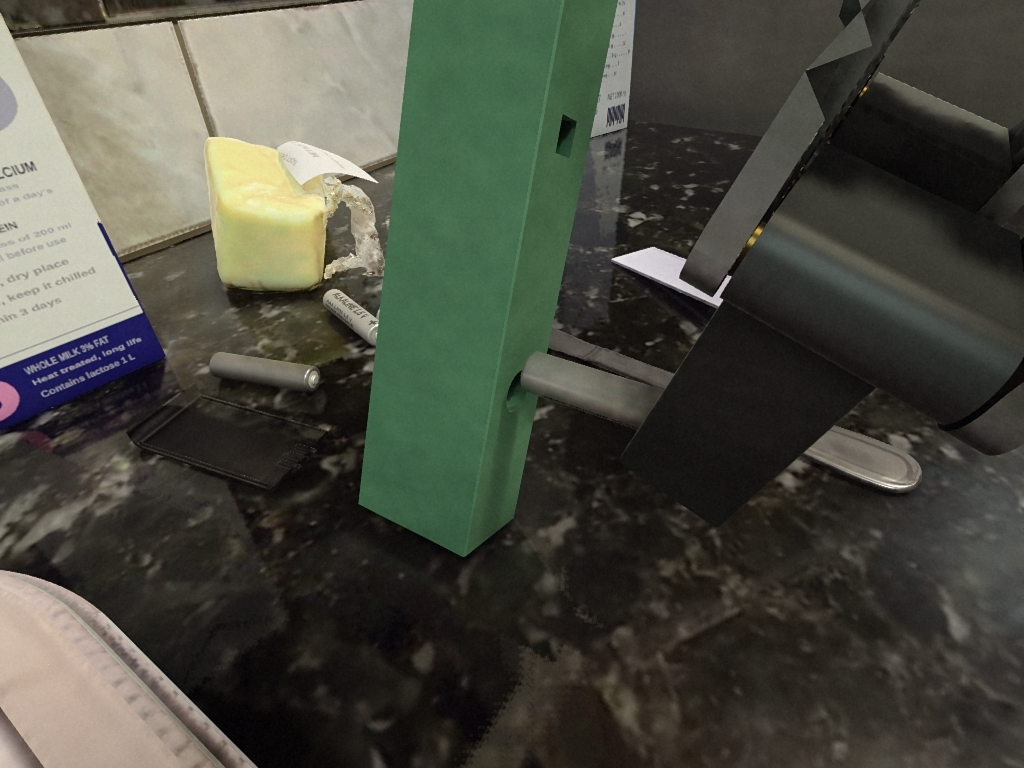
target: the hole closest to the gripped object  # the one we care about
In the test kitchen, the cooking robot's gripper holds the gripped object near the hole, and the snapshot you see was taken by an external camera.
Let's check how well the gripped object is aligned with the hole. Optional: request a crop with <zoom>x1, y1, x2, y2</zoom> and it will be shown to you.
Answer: <zoom>450, 270, 680, 500</zoom>
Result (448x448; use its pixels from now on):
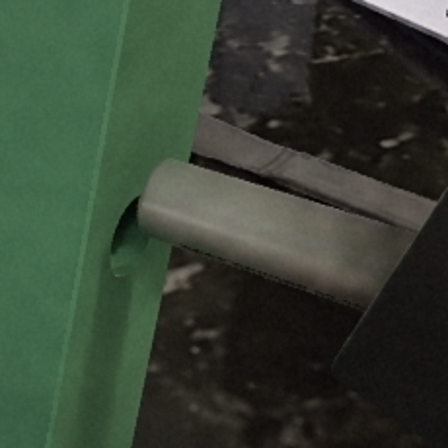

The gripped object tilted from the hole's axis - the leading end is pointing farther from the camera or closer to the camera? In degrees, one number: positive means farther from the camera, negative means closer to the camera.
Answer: 0

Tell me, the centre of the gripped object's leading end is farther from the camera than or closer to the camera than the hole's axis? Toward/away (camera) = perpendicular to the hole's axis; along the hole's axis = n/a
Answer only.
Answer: closer

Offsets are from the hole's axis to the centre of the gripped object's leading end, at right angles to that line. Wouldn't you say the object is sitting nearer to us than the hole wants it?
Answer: Yes

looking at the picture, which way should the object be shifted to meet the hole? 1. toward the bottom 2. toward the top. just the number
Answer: 1

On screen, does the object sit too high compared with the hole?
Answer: Yes

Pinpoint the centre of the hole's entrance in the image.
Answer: [132, 236]

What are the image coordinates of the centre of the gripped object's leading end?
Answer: [154, 195]

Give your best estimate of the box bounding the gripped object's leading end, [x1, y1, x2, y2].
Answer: [133, 156, 173, 234]

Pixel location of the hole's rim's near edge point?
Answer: [114, 231]

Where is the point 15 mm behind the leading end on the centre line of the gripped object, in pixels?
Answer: [263, 231]

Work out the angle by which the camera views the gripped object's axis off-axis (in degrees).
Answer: 66

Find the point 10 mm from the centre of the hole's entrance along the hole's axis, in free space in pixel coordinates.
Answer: [200, 259]

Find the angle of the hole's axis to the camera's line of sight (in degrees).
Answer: 66

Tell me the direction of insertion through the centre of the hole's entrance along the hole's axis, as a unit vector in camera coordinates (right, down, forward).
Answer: [-0.86, -0.29, 0.42]

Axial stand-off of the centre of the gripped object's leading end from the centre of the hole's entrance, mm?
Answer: 3.2 mm

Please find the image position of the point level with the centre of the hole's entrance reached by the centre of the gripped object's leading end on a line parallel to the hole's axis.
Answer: [131, 188]
